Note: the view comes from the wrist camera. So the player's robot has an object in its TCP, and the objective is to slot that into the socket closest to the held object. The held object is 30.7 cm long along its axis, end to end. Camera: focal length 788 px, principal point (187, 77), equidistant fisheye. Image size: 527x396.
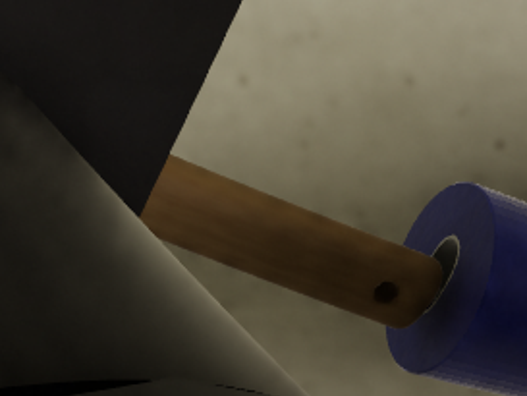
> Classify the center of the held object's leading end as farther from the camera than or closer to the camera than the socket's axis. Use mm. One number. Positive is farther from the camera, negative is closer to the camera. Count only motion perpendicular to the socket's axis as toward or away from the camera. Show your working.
Leading end at (427, 298), socket at (435, 276)
Gap along the axis ≈ 3.1 mm
Pushed straight in, it lands at (438, 301)
Its miss has a component of 10.5 px closer to the camera
Scale that way ≈ 1.86 px/mm
Offset = 10.5 / 1.86 = 5.6 mm
Answer: -5.6

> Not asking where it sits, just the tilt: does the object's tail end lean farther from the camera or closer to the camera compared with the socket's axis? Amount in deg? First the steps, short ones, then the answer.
If it were straight, the object would be seen about 61° from end-on
It's seen about 57° from end-on
Its tail end leans 61 - 57 = 4° closer to the camera, so its leading end points farther from the camera
Answer: 4° closer
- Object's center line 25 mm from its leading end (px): (346, 268)
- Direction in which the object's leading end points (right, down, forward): [0.90, 0.40, 0.19]
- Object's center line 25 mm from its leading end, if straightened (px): (341, 272)
